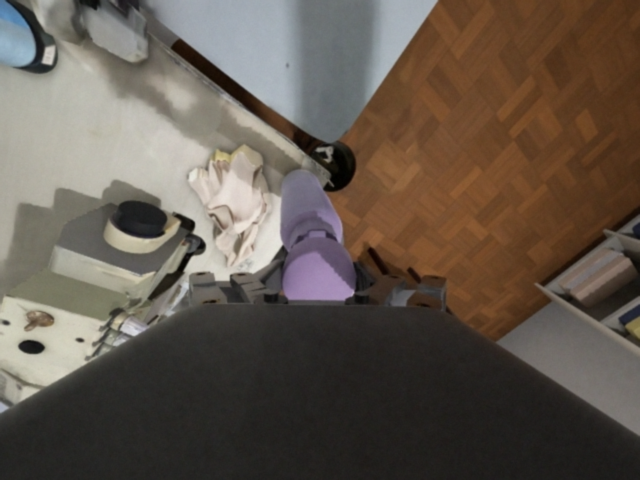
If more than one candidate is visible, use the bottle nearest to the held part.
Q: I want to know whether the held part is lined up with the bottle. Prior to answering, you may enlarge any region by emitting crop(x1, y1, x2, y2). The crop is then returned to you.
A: crop(250, 200, 360, 310)
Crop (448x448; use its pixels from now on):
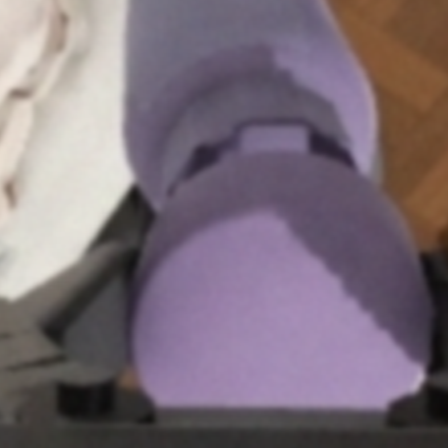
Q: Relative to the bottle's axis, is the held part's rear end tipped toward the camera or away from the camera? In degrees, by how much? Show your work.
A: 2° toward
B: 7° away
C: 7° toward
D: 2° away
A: If it were straight, the held part would be seen about 36° from end-on
It's seen about 29° from end-on
Its rear end leans 36 - 29 = 7° toward the camera, so its leading end points away from the camera
So: C
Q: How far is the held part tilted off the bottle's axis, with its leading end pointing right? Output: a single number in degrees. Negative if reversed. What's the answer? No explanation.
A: 6
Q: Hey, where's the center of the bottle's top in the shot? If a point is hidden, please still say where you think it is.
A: (271, 213)
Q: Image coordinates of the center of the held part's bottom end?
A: (279, 275)
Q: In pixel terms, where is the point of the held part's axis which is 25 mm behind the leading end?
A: (279, 343)
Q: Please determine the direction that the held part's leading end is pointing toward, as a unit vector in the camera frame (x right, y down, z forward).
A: [-0.01, -0.37, 0.93]
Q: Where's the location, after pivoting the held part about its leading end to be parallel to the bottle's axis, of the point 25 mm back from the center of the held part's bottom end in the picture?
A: (298, 355)
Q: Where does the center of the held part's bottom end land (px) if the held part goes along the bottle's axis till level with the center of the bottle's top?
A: (262, 205)
